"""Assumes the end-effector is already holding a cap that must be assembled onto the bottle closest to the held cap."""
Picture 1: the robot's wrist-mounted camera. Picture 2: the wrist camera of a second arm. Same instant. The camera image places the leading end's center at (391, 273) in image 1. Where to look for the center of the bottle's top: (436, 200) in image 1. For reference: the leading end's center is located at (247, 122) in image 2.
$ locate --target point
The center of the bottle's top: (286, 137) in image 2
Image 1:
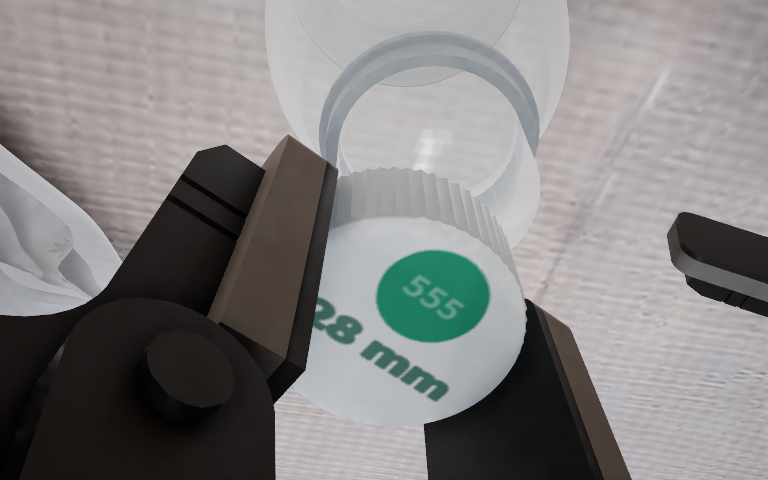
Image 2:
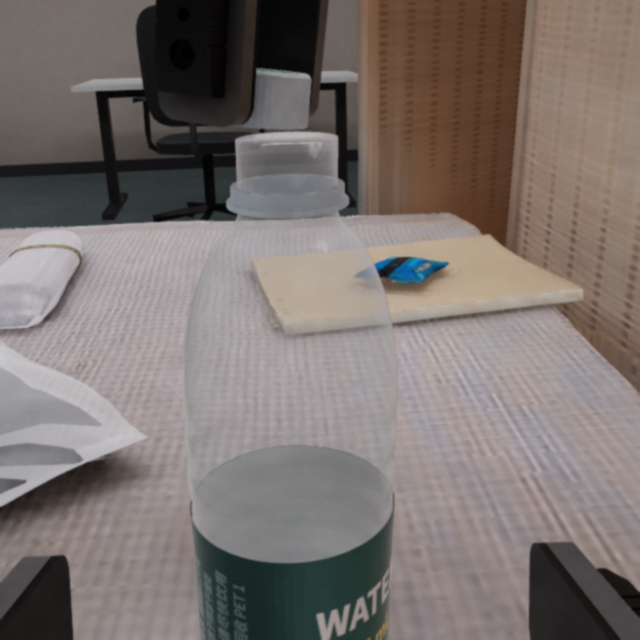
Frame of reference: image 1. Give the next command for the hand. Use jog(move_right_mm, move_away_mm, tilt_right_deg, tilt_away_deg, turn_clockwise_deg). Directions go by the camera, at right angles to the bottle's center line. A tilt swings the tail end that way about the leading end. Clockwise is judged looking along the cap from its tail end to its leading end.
jog(6.1, -8.7, -1, 7, 0)
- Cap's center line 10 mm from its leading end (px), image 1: (391, 321)
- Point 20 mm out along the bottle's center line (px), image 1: (446, 309)
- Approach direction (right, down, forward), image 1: [0.01, -0.61, 0.79]
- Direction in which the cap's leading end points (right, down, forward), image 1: [0.01, -0.51, 0.86]
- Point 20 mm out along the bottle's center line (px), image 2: (283, 54)
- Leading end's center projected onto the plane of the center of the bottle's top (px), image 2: (248, 137)
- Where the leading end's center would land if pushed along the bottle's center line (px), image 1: (391, 255)
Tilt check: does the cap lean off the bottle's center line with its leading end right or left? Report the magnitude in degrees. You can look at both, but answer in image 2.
Left, 7°
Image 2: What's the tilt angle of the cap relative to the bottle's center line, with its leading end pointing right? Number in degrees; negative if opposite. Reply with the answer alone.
-7
